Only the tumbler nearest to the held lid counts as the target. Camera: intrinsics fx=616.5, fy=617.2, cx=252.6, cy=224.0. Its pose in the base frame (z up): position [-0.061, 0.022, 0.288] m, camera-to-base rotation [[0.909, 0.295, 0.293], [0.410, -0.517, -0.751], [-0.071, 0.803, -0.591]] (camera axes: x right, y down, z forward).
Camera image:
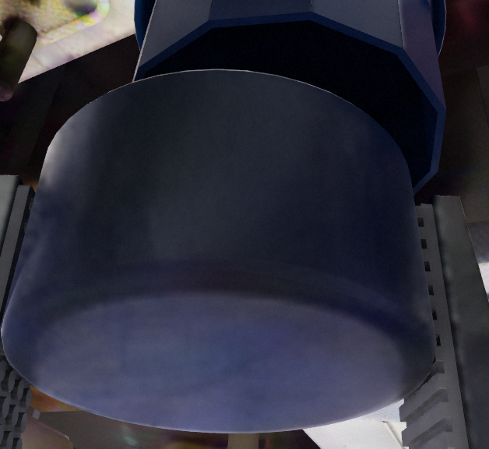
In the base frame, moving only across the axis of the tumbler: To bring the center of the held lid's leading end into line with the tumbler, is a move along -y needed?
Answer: no
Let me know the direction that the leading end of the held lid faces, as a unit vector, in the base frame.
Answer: [-0.07, 0.02, -1.00]
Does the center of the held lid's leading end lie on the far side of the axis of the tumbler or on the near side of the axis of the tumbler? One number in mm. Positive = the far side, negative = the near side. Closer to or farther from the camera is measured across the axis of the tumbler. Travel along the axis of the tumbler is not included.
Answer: 6.6
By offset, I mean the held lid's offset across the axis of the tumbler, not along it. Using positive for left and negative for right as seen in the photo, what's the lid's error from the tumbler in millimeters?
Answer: +8.8 mm
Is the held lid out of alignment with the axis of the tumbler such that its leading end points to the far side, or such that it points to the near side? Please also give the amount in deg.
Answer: 3 degrees to the near side
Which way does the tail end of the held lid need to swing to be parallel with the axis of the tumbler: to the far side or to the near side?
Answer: near side
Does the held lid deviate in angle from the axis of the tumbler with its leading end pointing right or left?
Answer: left
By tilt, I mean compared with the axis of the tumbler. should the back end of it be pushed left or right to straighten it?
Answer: left
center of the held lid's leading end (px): (228, 202)
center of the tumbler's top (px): (280, 150)
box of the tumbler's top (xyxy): [120, 11, 444, 241]
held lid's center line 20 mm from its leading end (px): (223, 299)
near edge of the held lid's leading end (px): (233, 66)
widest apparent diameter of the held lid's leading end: 367 px
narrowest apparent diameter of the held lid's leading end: 219 px
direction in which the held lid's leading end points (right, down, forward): [0.02, -0.83, 0.55]
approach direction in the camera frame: [0.07, -0.80, 0.59]
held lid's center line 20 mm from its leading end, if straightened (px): (216, 296)
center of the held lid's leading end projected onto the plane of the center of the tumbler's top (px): (232, 169)
